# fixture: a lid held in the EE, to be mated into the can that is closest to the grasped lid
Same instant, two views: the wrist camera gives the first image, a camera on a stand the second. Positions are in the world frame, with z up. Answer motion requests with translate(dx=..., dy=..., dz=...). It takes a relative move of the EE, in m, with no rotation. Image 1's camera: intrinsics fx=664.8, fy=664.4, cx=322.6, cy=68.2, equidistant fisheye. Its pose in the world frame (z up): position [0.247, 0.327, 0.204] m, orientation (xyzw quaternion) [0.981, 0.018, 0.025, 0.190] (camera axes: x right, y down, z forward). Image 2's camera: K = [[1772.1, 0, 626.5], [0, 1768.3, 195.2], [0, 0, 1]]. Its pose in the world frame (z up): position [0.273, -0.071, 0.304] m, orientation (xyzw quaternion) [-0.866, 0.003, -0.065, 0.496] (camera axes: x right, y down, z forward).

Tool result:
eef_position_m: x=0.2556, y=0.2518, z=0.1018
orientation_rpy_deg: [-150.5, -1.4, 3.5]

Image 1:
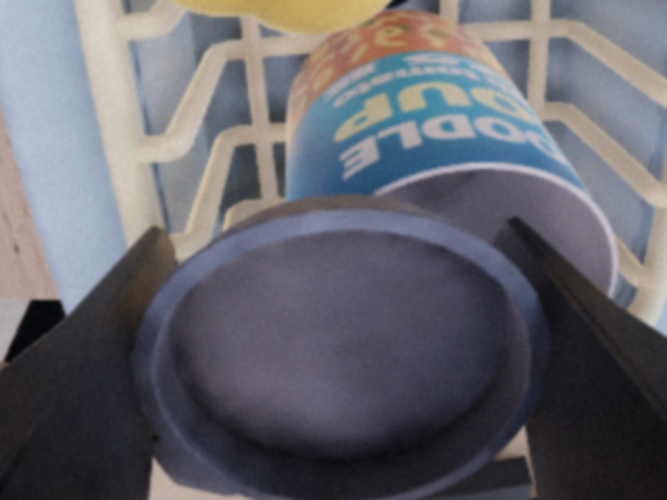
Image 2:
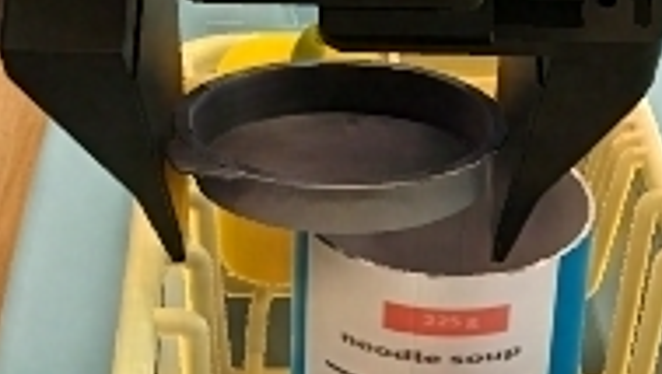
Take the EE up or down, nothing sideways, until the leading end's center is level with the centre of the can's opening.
translate(dx=0.0000, dy=0.0000, dz=-0.0062)
